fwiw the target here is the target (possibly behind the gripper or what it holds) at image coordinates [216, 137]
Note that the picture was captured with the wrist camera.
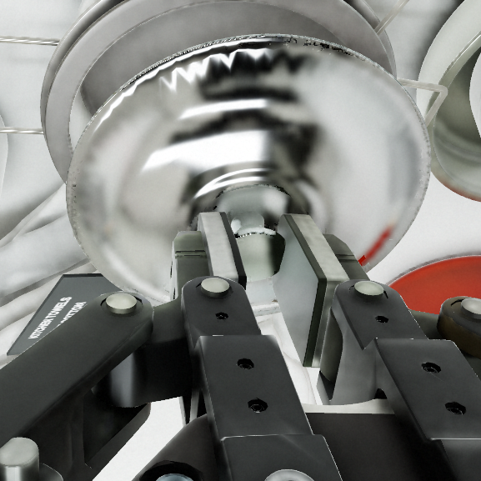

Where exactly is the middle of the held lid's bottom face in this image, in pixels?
(243, 202)
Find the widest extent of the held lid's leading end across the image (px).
368
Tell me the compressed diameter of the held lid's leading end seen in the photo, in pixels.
278
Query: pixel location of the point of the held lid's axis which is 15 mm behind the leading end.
(250, 240)
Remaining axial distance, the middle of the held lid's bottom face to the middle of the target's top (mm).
21.9 mm
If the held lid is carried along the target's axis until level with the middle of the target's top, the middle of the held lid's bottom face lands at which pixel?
(236, 147)
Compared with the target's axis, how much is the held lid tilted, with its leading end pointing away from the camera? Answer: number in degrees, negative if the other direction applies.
7
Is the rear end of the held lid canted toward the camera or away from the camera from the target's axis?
Toward
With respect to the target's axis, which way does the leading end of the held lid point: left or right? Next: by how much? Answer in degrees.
1° left
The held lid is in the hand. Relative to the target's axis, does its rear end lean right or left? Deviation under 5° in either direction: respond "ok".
ok
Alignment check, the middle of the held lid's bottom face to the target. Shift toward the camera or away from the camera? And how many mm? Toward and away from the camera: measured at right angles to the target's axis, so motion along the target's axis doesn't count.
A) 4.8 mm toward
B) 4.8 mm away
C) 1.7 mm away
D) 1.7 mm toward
A
